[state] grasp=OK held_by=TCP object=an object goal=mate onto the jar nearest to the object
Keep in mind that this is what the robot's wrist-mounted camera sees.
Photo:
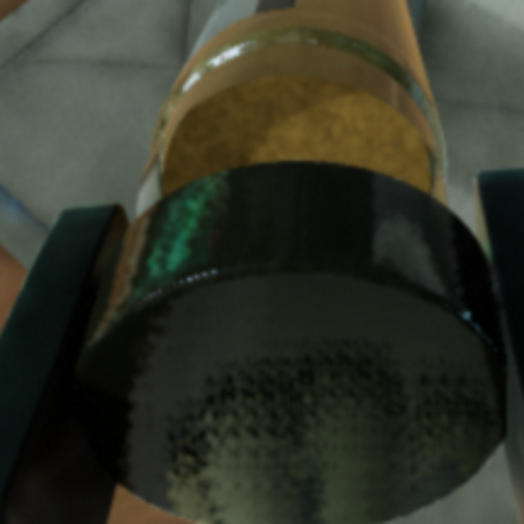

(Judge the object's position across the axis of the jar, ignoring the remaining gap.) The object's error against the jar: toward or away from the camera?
Away
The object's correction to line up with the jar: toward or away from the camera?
Toward
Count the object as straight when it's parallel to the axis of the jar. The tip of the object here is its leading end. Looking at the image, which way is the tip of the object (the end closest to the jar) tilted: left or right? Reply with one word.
left
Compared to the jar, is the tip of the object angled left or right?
Left.
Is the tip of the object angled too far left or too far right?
Too far left
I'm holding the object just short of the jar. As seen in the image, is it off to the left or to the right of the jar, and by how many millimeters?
To the right, 2 mm
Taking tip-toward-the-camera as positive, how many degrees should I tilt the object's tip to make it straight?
-14 degrees
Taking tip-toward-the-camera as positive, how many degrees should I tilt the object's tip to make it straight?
-14 degrees
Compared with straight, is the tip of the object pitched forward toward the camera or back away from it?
The tip is pitched forward toward the camera.
